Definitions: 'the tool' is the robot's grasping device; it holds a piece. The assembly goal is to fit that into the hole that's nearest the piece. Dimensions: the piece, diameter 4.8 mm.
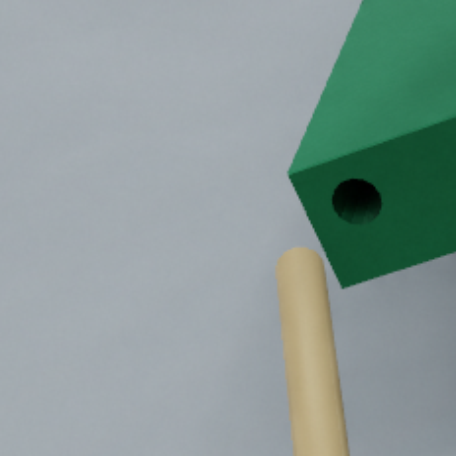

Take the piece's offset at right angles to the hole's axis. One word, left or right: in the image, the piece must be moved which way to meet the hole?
right

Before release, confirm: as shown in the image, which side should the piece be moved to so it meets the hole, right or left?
Right

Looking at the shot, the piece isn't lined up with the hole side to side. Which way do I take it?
Right

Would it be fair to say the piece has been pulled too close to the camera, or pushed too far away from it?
pulled

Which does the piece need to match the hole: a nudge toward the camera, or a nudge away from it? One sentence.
It needs a nudge away from the camera.

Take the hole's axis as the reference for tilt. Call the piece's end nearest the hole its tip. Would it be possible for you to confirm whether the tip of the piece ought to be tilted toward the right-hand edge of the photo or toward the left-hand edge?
It ought to be tilted toward the right-hand edge.

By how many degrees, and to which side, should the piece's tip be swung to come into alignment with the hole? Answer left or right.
14 degrees, right

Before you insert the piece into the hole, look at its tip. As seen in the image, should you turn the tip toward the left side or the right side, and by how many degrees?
The right side, 14 degrees
